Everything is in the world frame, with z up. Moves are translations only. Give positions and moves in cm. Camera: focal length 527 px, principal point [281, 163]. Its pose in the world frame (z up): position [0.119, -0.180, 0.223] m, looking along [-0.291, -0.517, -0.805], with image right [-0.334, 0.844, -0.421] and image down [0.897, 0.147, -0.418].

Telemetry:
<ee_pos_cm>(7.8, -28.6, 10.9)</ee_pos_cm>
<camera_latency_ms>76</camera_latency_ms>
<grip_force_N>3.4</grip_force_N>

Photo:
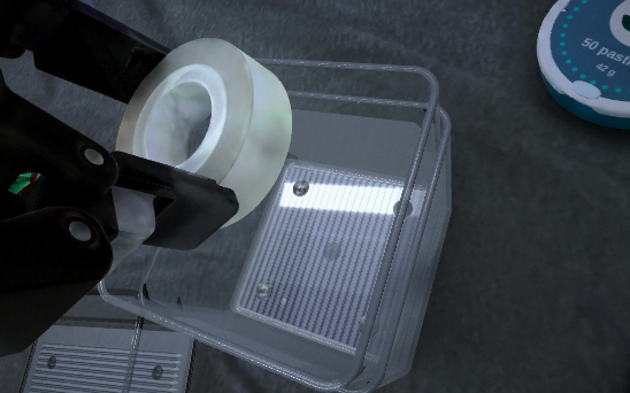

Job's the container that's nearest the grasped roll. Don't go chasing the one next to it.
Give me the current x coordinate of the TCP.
7.8 cm
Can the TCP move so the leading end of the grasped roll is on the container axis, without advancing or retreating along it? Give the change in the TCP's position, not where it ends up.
(0.6, 0.5, 0.0)
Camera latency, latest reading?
76 ms
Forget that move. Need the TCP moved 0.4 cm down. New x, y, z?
(7.8, -28.6, 10.5)
